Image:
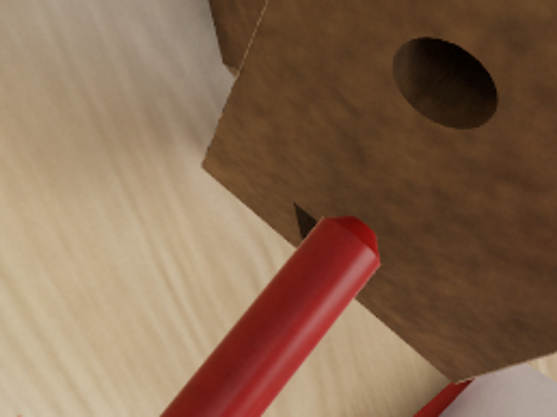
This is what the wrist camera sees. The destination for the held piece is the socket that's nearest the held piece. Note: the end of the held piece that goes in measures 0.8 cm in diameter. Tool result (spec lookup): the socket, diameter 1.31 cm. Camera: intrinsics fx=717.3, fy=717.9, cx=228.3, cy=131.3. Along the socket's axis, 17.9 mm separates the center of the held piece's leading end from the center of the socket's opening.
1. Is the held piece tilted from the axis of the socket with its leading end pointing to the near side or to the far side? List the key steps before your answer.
If it were straight, the held piece would be seen about 61° from end-on
It's seen about 77° from end-on
Its rear end leans 77 - 61 = 16° to the far side, so its leading end points to the near side
Answer: near side

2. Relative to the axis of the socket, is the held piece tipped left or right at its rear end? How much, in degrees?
left, 1°

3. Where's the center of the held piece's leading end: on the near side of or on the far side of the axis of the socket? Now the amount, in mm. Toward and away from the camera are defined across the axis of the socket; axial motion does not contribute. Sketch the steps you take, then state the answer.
Leading end at x=362, y=226, socket at x=442, y=84
Gap along the axis ≈ 17.9 mm
Pushed straight in, it lands at x=441, y=125
Its miss has a component of 33.5 px to the far side
Scale that way ≈ 5.57 px/mm
Offset = 33.5 / 5.57 = 6.0 mm
Answer: far side, 6.0 mm

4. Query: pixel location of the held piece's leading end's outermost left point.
x=338, y=207

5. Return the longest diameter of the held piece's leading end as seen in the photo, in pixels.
61 px

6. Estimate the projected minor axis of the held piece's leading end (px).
14 px

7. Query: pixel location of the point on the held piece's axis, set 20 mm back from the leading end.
x=245, y=372

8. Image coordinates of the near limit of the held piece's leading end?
x=367, y=221

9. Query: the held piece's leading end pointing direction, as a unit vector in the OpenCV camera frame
[0.65, -0.73, 0.21]

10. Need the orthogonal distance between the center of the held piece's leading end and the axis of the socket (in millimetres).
6.6 mm
